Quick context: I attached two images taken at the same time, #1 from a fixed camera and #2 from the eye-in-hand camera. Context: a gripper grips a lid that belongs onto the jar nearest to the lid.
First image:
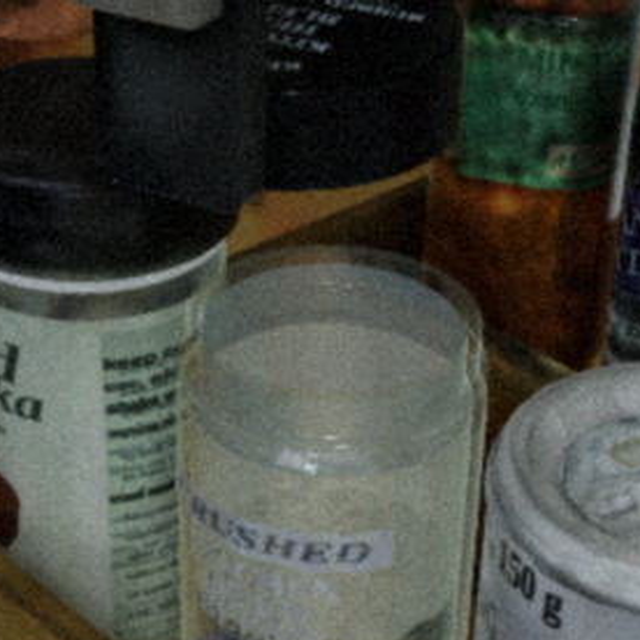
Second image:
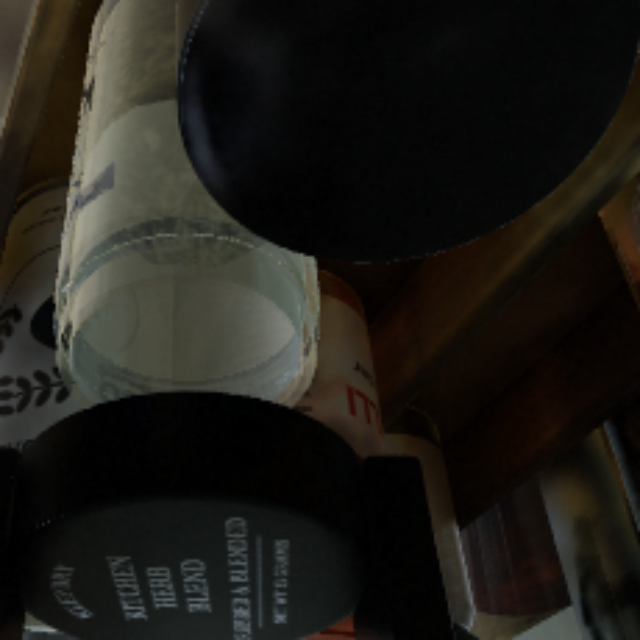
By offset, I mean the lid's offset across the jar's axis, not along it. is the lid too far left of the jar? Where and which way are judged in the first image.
yes

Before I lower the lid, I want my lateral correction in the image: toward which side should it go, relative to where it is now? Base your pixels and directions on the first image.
The right.

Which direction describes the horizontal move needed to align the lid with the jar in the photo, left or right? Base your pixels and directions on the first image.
Right

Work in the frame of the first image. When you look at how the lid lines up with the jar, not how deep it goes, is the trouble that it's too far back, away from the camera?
Yes
